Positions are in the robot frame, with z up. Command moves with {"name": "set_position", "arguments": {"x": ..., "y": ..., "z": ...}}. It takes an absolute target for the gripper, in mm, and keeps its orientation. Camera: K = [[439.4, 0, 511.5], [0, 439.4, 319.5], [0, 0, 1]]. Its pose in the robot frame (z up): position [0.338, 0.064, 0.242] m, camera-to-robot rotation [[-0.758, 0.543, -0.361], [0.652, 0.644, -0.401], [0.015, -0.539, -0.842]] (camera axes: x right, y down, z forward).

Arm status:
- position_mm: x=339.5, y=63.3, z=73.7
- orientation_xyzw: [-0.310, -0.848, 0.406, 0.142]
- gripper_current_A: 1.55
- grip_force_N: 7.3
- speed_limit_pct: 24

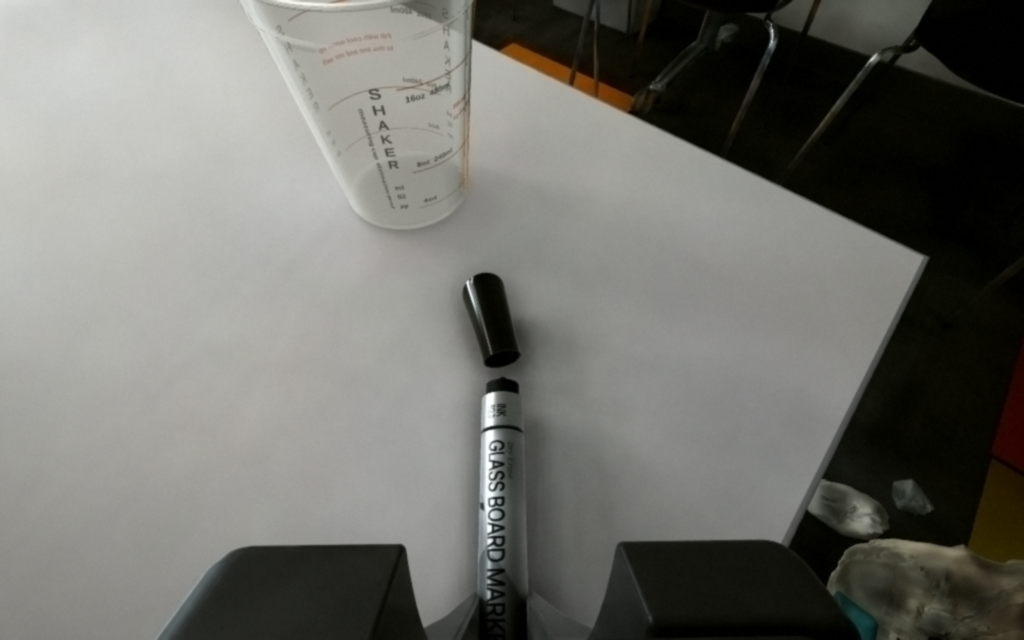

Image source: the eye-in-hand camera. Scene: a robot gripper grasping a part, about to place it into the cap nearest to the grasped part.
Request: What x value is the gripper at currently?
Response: 339.5
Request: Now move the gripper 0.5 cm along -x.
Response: {"name": "set_position", "arguments": {"x": 334.5, "y": 63.3, "z": 73.7}}
